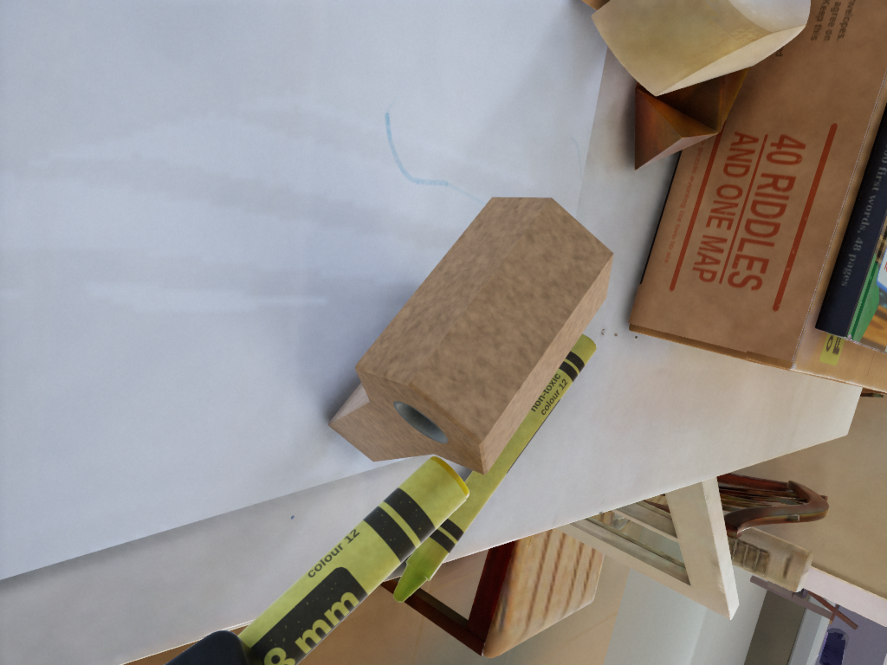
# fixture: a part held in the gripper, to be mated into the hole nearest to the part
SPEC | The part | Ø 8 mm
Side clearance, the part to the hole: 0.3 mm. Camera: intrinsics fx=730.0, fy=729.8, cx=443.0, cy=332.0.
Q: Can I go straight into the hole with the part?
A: Not yet. Swing the part's back end 11° to the right, pivoting on its leading end. Shift the part 8.2 mm to the left. Then guide it straight in.

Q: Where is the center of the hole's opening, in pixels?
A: [420, 422]

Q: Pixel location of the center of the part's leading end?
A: [451, 475]

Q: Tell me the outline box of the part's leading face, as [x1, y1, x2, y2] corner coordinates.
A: [432, 454, 471, 496]

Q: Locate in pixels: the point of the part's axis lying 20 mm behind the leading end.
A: [347, 574]

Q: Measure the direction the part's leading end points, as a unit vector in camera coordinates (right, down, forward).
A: [0.72, -0.61, 0.34]

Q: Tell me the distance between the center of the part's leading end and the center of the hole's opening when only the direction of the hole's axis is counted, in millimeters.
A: 3.6

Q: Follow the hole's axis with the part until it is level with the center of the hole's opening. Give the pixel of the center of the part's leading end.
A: [465, 455]

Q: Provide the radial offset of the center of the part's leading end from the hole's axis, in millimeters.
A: 8.2

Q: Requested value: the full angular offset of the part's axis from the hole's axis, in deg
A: 11
